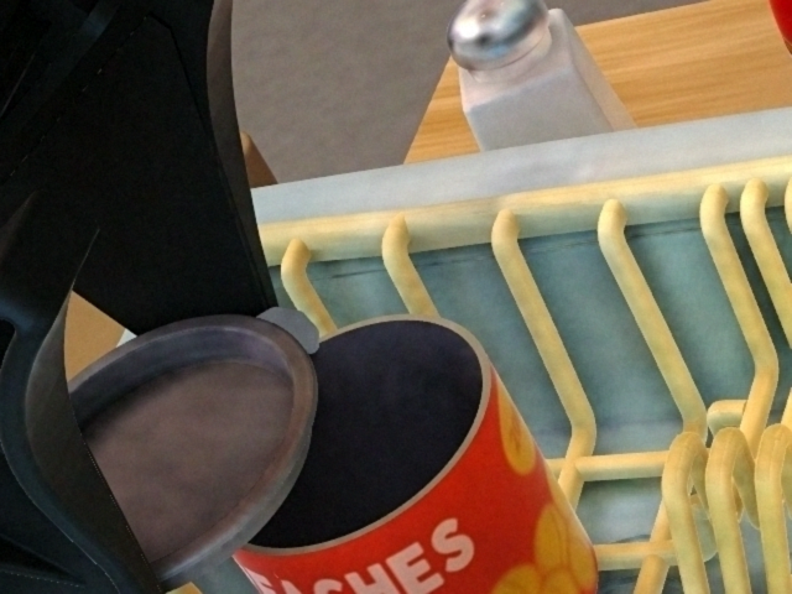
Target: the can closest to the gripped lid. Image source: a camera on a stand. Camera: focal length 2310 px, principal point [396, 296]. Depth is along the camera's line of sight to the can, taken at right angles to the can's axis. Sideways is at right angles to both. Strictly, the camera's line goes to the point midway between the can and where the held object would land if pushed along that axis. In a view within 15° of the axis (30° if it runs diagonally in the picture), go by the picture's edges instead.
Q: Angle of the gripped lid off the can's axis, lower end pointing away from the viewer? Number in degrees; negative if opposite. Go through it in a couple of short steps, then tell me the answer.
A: If it were straight, the gripped lid would be seen about 55° from end-on
It's seen about 53° from end-on
Its rear end leans 55 - 53 = 2° toward the viewer, so its lower end points away from the viewer
=> 2

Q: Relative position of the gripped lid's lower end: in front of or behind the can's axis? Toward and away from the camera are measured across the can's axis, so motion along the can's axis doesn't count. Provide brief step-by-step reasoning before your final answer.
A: Lower end at [169, 477], can at [343, 430]
Gap along the axis ≈ 19.4 mm
Pushed straight in, it lands at [219, 546]
Its miss has a component of 24.7 px toward the viewer
Scale that way ≈ 3.22 px/mm
Offset = 24.7 / 3.22 = 7.7 mm
=> In front
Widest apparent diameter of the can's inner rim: 307 px
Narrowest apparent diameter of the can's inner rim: 185 px
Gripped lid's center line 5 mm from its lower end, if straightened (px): [156, 459]
